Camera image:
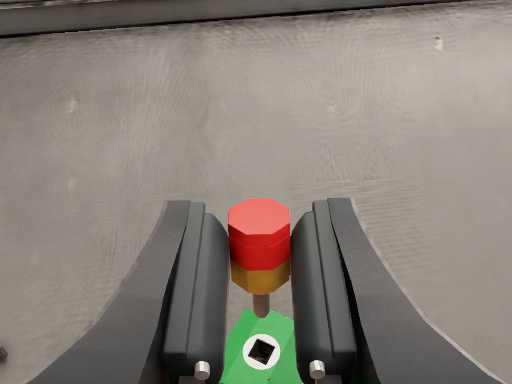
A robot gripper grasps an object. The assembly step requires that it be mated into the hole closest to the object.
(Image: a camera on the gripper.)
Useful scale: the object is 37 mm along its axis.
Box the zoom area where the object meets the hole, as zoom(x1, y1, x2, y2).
zoom(140, 204, 320, 384)
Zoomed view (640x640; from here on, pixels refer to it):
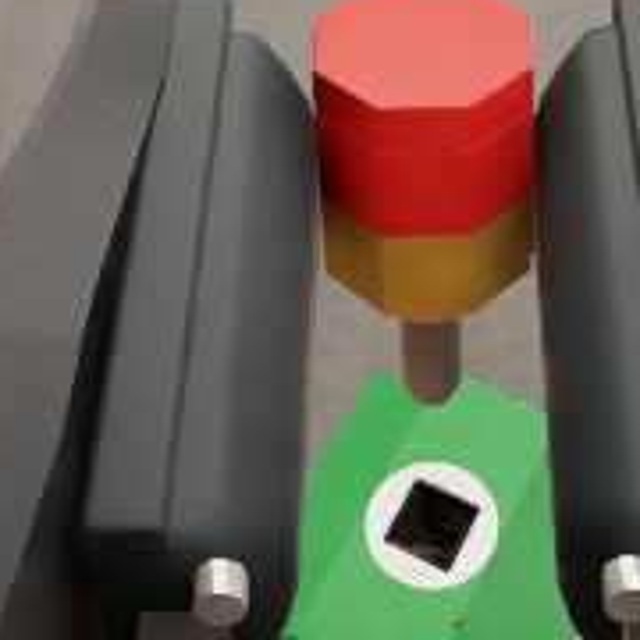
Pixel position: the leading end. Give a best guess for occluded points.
(432, 392)
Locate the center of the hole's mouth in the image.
(432, 523)
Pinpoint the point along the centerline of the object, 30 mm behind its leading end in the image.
(424, 114)
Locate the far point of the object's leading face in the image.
(430, 372)
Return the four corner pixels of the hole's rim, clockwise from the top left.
(418, 481), (477, 509), (446, 568), (386, 538)
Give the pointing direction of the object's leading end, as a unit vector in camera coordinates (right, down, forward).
[0.03, 0.83, 0.55]
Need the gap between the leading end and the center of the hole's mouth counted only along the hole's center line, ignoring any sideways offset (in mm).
30 mm
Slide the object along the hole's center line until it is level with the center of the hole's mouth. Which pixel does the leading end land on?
(441, 549)
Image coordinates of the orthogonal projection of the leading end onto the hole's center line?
(421, 365)
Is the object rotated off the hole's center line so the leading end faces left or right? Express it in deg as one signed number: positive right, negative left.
-1
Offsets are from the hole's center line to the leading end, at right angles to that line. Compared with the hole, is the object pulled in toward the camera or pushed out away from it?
Pulled in
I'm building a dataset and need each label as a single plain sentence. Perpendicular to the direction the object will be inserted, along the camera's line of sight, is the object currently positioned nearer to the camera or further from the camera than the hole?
It is positioned nearer to the camera.
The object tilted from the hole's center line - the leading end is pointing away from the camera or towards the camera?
towards
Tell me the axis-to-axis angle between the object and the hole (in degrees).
14°
